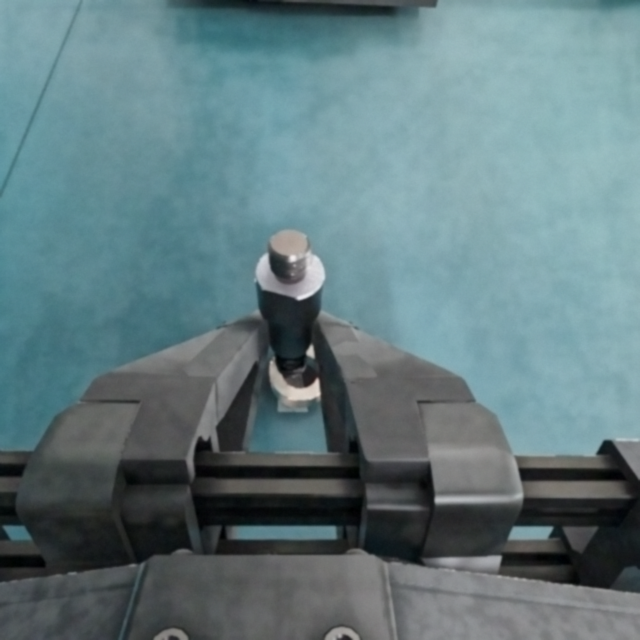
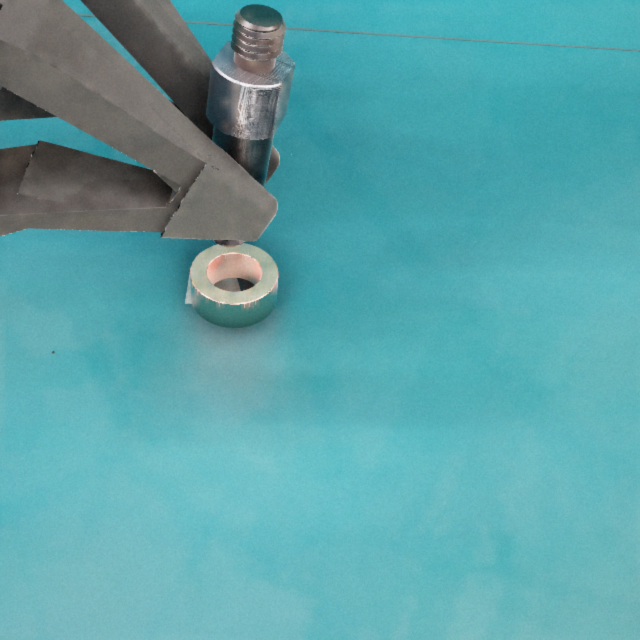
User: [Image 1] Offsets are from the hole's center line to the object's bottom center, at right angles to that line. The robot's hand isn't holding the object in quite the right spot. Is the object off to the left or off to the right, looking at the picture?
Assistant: It's off to the left.
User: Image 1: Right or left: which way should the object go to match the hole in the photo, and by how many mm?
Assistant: Right, 3.6 mm
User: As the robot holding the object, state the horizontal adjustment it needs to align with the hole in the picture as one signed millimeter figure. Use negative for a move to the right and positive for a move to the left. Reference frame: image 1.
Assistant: -3.6 mm
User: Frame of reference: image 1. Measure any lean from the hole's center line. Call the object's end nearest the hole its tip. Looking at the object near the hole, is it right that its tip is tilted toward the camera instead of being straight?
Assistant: Yes
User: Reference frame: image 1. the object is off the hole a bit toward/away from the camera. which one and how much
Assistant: toward, 2.2 mm
